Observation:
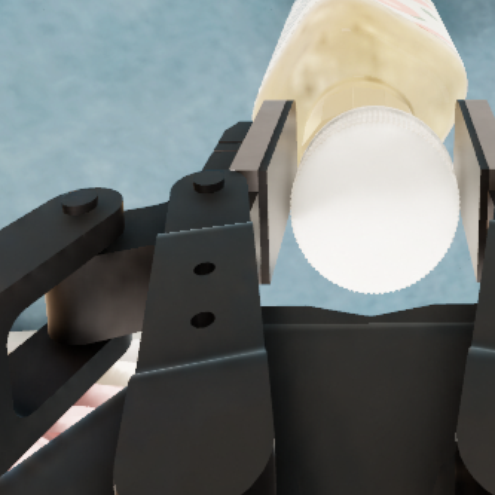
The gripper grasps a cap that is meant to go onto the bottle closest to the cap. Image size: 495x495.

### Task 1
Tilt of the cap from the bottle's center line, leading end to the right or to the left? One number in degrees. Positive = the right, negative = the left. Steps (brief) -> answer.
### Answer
Leading end at (375, 185)
10 mm back along its center line: (375, 196)
If it were straight, that would be at (377, 207)
The difference has a component of 1.1 px to the left
At about 4.47 px/mm, that's 1.1 / 4.47 = 0.2 mm
Its back end leans asin(0.2 / 10) = 1° that way, so its leading end points to the right
So: 1
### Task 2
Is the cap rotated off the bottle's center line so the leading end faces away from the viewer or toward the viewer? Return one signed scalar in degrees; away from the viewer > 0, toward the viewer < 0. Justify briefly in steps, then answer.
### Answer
Leading end at (375, 185)
10 mm back along its center line: (375, 196)
If it were straight, that would be at (377, 207)
The difference has a component of 10.8 px toward the viewer
At about 4.13 px/mm, that's 10.8 / 4.13 = 2.6 mm
Its back end leans asin(2.6 / 10) = 15° that way, so its leading end points away from the viewer
So: 15
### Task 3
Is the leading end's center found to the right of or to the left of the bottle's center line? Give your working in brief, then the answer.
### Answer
Leading end at (375, 185), bottle at (362, 167)
Gap along the axis ≈ 9.4 mm
Pushed straight on, it lands at (374, 167)
Its miss has a component of 12.1 px to the right
Scale that way ≈ 3.97 px/mm
Offset = 12.1 / 3.97 = 3.0 mm
So: Right
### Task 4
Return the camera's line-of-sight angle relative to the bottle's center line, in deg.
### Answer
26
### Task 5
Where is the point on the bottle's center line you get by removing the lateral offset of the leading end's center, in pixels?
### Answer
(363, 185)
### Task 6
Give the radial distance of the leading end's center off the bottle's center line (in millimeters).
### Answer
3.1
